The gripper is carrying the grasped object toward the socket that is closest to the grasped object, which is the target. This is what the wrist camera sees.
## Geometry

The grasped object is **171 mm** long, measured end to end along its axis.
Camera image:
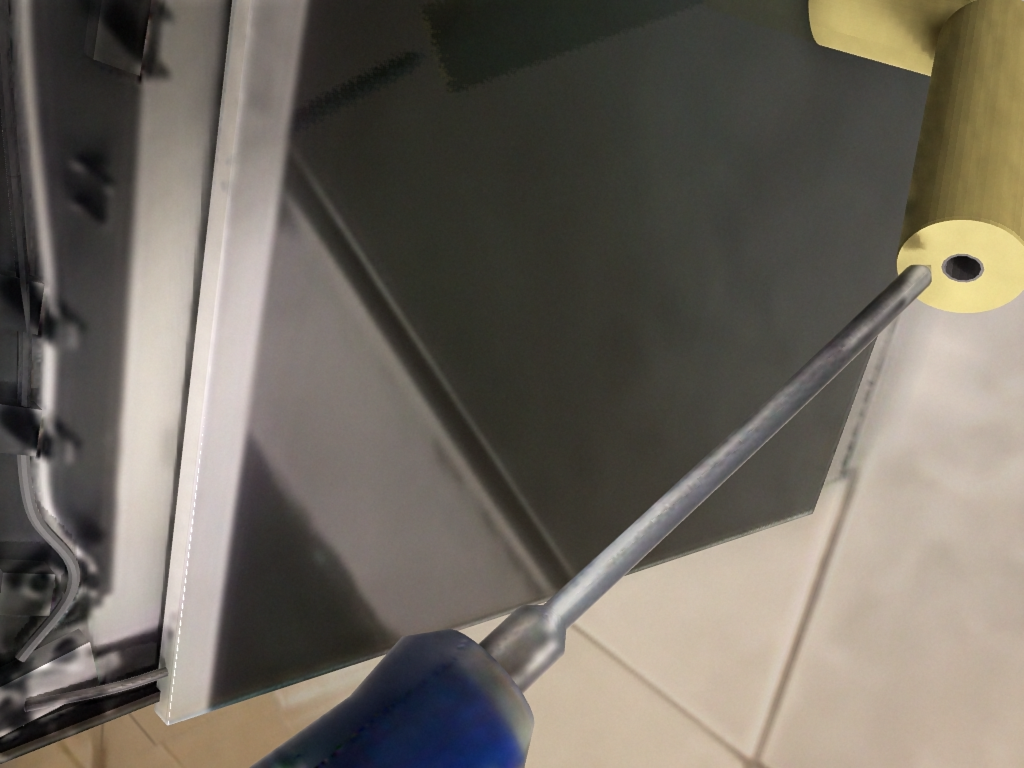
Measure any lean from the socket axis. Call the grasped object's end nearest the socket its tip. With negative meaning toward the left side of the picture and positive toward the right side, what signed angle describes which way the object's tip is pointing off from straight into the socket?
+25°

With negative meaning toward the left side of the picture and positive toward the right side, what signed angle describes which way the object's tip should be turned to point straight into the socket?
-25°

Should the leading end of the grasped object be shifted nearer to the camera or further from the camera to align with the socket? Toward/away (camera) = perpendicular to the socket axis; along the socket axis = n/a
Further

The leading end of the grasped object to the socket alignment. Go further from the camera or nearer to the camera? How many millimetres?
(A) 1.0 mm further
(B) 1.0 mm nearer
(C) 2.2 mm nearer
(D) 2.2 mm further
D

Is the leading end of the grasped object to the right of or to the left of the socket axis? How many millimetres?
4.2 mm left

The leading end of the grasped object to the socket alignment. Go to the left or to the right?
Right
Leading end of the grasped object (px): (930, 264)
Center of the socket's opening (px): (962, 268)
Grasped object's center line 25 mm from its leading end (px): (826, 366)
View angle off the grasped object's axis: 46°
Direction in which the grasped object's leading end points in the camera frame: [0.69, -0.57, 0.44]
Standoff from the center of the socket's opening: 2.3 mm
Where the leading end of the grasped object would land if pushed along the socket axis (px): (932, 253)
